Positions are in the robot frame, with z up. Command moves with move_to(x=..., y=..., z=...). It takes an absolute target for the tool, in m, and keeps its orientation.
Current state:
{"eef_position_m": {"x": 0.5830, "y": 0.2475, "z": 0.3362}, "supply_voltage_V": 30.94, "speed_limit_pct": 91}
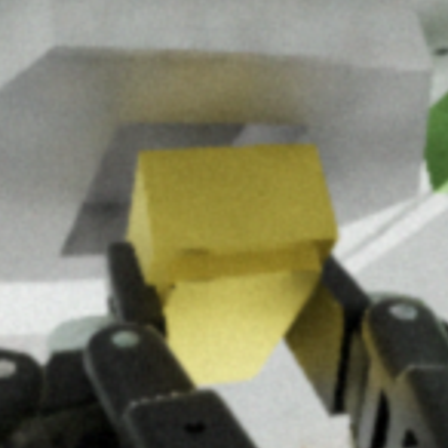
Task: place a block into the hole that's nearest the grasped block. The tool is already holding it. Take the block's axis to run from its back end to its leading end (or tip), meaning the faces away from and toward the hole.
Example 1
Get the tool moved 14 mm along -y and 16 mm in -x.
move_to(x=0.5670, y=0.2335, z=0.3362)
